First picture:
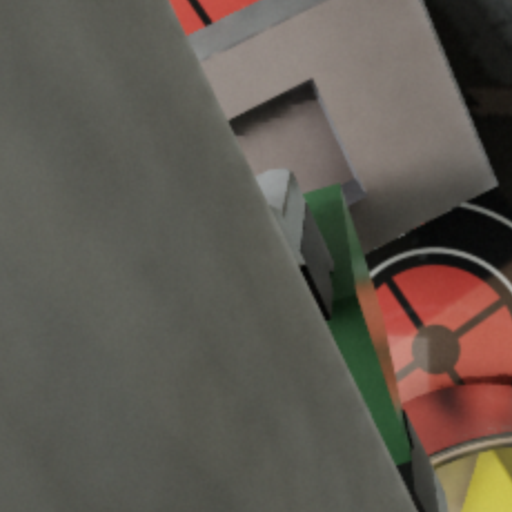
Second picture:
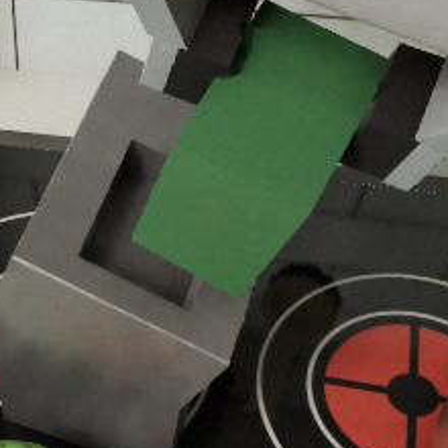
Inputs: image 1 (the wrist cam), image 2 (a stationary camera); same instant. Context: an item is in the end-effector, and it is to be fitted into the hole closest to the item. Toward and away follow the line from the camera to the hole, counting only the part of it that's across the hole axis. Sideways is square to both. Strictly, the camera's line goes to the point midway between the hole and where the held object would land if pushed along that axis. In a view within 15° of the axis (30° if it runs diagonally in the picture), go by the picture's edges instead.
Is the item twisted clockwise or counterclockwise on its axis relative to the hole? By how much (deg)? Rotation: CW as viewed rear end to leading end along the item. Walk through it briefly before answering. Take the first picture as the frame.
Across its leading end, its midline runs from [167, 304] to [361, 248]
Matched to the hole, that would run from [172, 314] to [356, 237]
So it's rolled about 7° clockwise
Answer: Clockwise, 7 degrees

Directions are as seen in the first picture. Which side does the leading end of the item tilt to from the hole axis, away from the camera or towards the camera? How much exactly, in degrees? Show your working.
Leading end at [263, 276]
10 mm back along its center line: [260, 306]
If it were straight, that would be at [272, 306]
The difference has a component of 4.1 px towards the camera
At about 5.24 px/mm, that's 4.1 / 5.24 = 0.8 mm
Its rear end leans asin(0.8 / 10) = 5° that way, so its leading end points away from the camera
Answer: Away, 5 degrees

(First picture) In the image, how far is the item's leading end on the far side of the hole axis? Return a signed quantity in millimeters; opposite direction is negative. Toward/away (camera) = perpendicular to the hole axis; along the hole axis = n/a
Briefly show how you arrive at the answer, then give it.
The first picture: leading end at [263, 276], hole at [254, 182]
The second picture: leading end at [222, 203], hole at [160, 221]
Let g be the gap along the axis, d the offset away from the first picture's camera, and s the offset to the right in the first picture
s ≈ -4.0 mm
In the first picture it looks 16.4 mm out along the axis: 0.41 g + 0.91 d + 0.03 s = 16.4
In the second picture it looks 10.5 mm out along the axis: 0.66 g + 0.01 d + 0.75 s = 10.5
Solving: g = 20.3 mm, d = 9.0 mm
Answer: 9.0

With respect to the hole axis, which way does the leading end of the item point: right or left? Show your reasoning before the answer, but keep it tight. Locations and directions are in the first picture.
Leading end at [263, 276]
10 mm back along its center line: [260, 306]
If it were straight, that would be at [272, 306]
The difference has a component of 11.1 px left
At about 5.97 px/mm, that's 11.1 / 5.97 = 1.9 mm
Its rear end leans asin(1.9 / 10) = 11° that way, so its leading end points right
Answer: Right
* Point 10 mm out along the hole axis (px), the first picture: [261, 202]
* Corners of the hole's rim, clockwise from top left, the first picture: [132, 168], [312, 77], [367, 195], [197, 283]
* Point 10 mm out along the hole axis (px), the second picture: [176, 197]
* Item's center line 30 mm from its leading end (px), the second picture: [271, 125]
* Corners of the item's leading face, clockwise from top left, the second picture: [207, 115], [311, 169], [238, 299], [130, 239]
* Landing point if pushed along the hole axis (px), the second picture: [184, 252]
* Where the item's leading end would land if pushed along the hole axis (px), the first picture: [248, 226]

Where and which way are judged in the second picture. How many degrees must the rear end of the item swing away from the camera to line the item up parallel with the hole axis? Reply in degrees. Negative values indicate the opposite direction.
11
